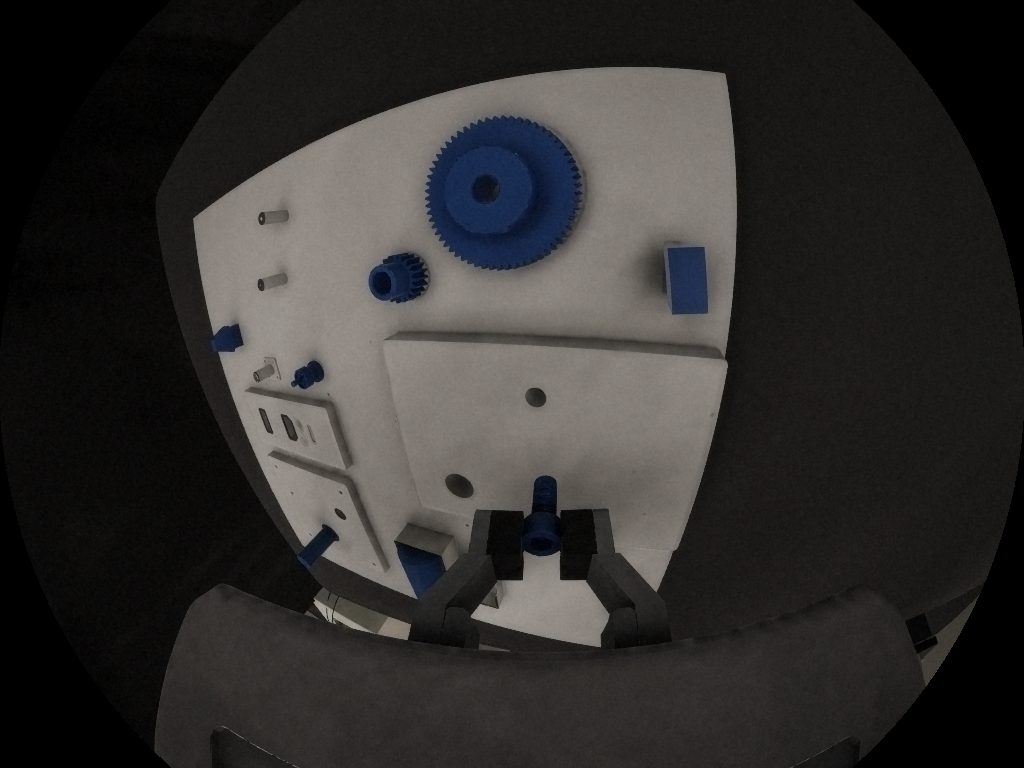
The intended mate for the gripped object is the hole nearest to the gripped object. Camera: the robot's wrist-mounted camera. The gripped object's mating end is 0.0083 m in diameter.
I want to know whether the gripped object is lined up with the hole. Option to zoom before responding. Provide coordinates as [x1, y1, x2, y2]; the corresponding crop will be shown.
[440, 280, 690, 530]
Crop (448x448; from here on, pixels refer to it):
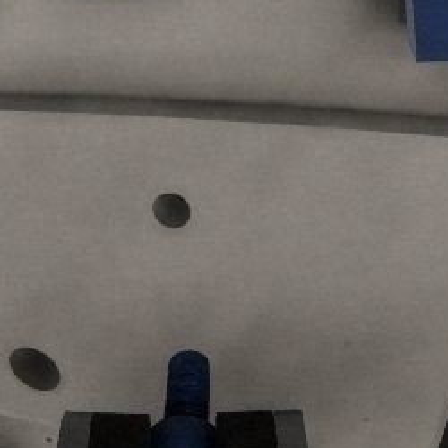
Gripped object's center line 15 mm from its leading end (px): (185, 416)
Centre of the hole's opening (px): (171, 211)
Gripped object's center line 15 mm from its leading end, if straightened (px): (168, 414)
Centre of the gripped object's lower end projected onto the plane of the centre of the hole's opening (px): (219, 283)
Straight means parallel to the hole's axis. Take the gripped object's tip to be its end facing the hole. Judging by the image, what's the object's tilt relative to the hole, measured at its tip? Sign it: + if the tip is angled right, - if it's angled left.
-11°
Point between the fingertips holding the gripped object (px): (182, 425)
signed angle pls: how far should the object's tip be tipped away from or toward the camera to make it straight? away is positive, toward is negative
-4°
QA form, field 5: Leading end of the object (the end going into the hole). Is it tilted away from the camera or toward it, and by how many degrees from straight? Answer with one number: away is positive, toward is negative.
4°
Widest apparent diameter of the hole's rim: 38 px
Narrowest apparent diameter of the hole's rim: 33 px
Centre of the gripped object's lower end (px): (189, 363)
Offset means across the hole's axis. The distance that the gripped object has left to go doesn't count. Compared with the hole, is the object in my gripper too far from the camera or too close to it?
It's too far from the camera.
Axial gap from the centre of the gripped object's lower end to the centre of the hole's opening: 30.3 mm
